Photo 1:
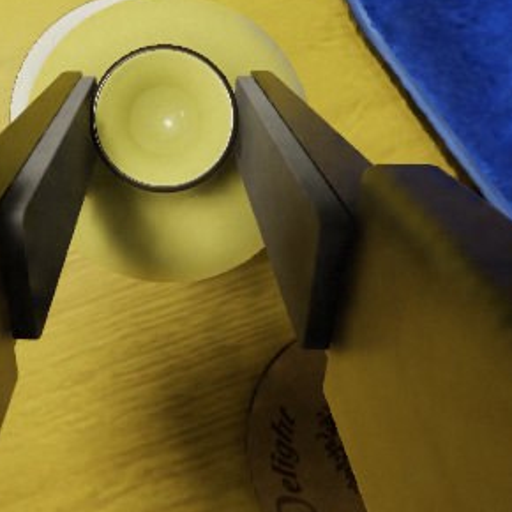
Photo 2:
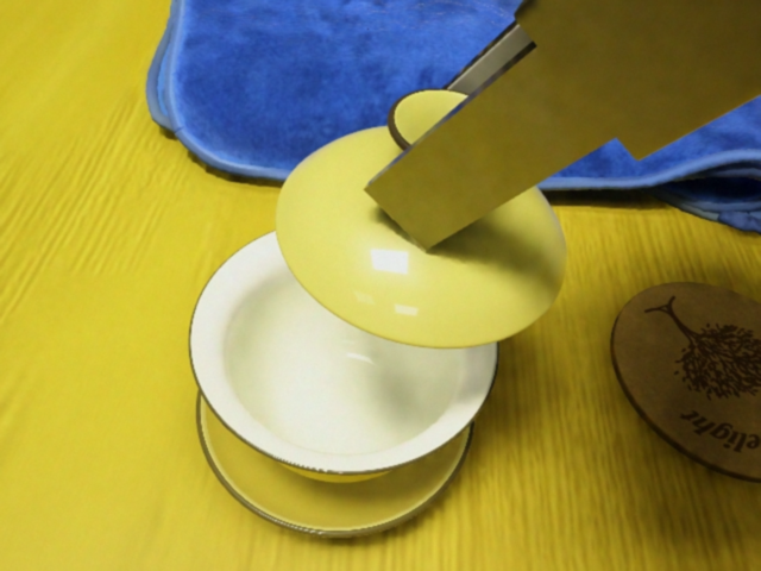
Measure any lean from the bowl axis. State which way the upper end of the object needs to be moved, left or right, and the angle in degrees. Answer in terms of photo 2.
Left, 3 degrees
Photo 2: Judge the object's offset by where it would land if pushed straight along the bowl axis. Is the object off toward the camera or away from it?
away
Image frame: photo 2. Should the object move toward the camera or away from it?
toward
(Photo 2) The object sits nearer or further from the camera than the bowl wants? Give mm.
Further, 7.9 mm.
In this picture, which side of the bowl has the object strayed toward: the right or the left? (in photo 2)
It has strayed toward the right.
